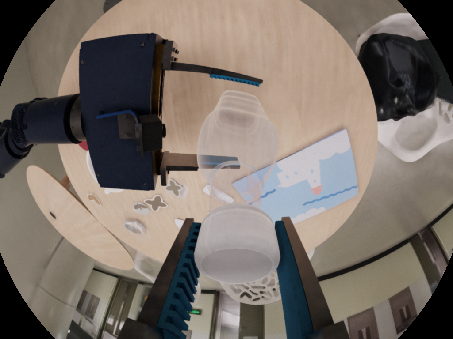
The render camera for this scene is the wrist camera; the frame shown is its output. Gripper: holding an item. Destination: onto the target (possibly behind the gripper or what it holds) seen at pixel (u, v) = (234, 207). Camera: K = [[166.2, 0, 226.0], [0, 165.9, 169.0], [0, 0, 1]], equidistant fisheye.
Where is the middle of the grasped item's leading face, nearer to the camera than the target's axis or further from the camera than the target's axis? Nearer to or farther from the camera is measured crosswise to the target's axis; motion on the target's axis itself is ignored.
Further
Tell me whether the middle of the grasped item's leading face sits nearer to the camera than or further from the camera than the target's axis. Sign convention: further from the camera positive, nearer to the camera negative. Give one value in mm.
1.6
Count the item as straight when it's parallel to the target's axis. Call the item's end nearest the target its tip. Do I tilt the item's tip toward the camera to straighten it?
Yes.
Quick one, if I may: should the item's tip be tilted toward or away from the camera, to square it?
Toward
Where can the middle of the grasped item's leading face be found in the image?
[237, 228]
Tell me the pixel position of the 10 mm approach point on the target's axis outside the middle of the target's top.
[233, 223]
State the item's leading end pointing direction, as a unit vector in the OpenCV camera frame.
[0.06, -0.43, 0.90]
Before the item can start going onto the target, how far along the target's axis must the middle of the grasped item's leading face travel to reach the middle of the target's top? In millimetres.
11.7 mm
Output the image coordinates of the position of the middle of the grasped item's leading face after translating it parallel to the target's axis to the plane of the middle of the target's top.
[238, 209]
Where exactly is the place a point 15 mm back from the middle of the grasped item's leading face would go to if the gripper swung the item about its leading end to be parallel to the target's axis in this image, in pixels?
[236, 257]
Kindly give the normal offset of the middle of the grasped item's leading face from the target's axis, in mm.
2.5
